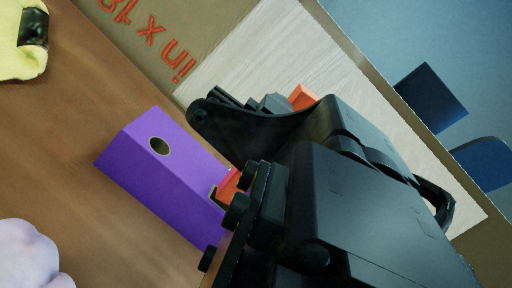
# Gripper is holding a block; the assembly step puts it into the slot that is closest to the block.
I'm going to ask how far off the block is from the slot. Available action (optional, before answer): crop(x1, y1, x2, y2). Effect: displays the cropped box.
crop(170, 160, 270, 260)
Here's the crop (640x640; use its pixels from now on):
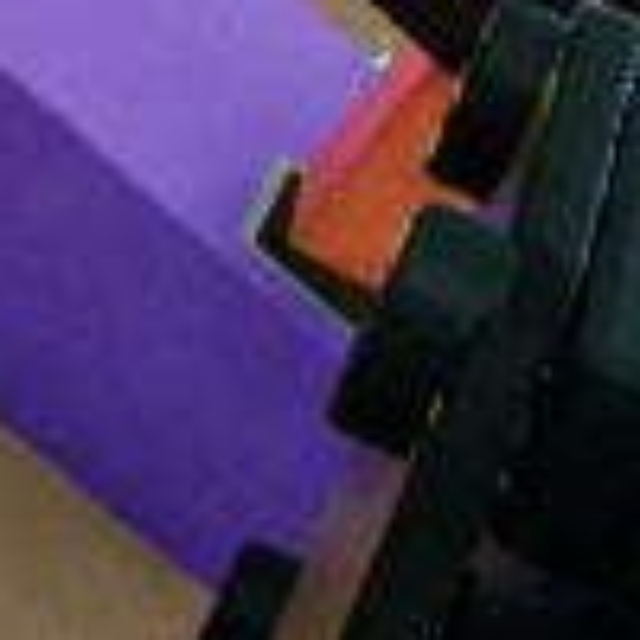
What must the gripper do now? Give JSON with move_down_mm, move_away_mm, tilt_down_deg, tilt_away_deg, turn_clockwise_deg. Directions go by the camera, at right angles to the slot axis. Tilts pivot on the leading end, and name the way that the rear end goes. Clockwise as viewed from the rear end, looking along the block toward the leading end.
{"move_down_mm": -0.4, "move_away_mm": 0.2, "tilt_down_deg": 9, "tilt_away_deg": 1, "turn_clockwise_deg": 8}
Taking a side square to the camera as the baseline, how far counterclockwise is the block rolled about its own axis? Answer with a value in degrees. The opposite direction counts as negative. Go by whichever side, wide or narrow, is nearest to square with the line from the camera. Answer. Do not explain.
21
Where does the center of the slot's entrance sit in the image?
(374, 290)
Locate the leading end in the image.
(409, 267)
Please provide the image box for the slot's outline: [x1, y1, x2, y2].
[253, 165, 484, 420]
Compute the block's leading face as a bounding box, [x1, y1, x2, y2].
[285, 164, 522, 372]
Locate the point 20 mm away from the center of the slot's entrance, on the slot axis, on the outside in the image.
(503, 188)
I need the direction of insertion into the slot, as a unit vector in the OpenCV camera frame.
[-0.69, 0.60, 0.41]
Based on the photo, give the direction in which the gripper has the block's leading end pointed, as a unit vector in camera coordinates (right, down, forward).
[-0.58, 0.71, 0.40]
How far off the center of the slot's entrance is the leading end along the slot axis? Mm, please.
5.4 mm
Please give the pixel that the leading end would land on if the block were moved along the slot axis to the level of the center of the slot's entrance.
(375, 294)
